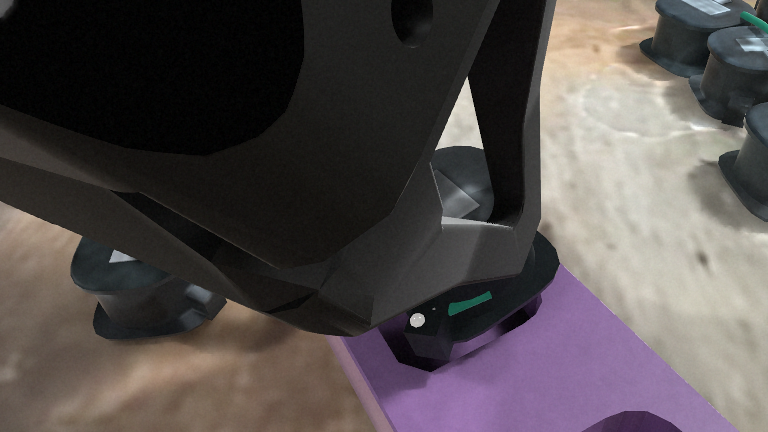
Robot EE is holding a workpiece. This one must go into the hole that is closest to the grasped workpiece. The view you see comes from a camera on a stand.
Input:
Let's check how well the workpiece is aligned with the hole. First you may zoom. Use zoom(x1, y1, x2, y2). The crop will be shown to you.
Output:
zoom(240, 12, 660, 432)
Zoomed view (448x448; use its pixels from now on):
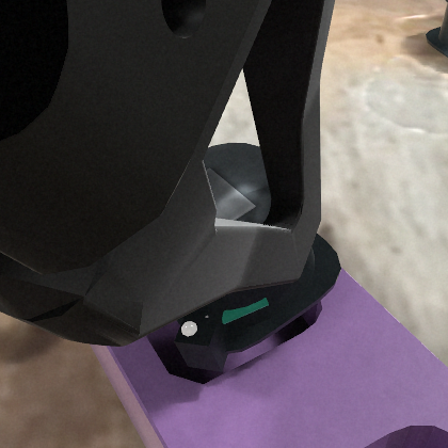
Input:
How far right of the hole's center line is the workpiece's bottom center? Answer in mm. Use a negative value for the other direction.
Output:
3.5
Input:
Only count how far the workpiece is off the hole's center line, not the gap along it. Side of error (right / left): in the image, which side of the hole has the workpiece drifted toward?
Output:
Right
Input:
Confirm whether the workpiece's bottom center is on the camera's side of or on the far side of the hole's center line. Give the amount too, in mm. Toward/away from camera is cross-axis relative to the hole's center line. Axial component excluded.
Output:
2.3 mm to the camera's side
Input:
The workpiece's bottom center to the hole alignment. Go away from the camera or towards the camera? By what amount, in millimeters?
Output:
2.3 mm away
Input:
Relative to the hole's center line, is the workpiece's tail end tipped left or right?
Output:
Left
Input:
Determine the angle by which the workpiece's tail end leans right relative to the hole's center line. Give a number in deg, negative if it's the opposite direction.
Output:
-16
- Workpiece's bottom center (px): [233, 276]
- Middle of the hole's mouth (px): [217, 292]
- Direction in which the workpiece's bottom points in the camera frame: [0.35, 0.70, 0.63]
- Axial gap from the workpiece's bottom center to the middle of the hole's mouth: 7.9 mm
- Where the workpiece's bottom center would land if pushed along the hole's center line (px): [233, 300]
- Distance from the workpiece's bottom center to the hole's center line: 4.2 mm
